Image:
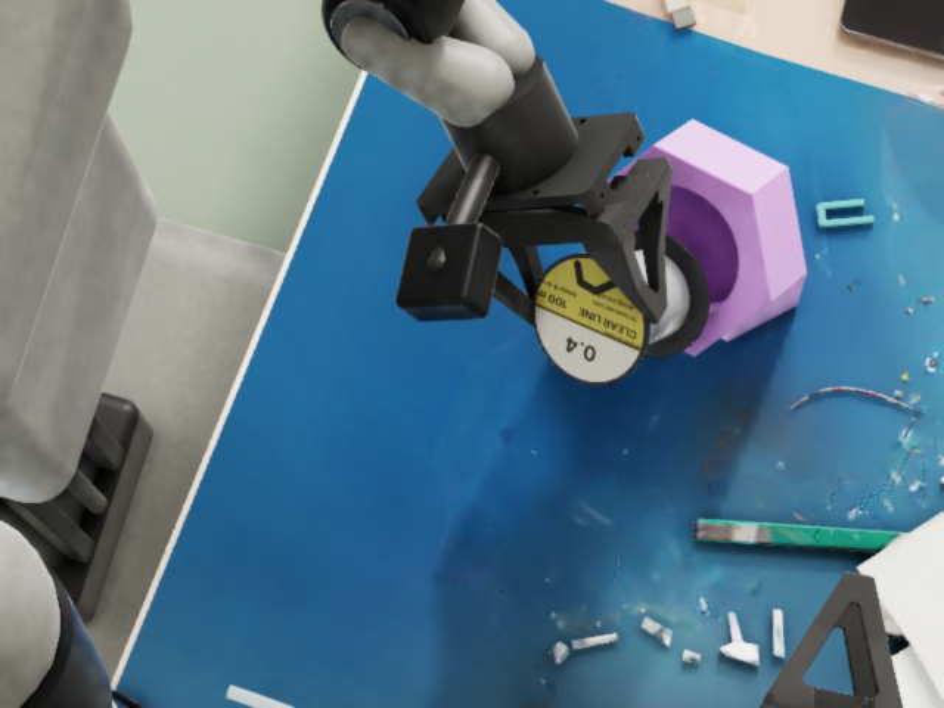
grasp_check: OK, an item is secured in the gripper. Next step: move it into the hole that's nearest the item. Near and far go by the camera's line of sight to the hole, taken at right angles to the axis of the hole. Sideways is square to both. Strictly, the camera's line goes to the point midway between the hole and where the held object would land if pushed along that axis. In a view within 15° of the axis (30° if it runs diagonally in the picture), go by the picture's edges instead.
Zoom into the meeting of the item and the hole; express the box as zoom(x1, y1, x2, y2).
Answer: zoom(470, 40, 860, 430)
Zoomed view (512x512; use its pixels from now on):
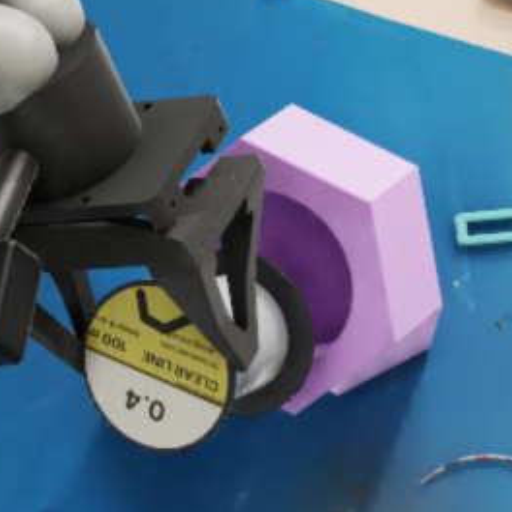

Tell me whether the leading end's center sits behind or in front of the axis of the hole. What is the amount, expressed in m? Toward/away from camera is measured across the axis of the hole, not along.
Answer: Behind, 0.0213 m

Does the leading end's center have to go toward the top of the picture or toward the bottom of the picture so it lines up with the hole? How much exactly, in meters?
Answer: Up, 0.0103 m

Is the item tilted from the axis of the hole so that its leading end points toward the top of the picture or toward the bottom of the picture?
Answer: Down

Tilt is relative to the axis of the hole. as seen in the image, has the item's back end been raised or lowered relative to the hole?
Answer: it's been raised.

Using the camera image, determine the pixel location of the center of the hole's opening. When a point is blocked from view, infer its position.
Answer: (267, 278)

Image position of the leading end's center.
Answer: (240, 331)

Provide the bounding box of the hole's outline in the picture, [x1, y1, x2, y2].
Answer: [184, 189, 352, 365]

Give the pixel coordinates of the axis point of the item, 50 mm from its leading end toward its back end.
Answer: (174, 359)

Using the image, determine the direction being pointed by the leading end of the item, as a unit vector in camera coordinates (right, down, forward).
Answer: [0.56, -0.23, 0.80]

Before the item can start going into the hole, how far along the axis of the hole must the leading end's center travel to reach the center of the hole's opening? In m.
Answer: 0.0060 m

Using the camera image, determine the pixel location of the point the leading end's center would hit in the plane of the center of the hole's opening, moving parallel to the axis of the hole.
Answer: (246, 326)
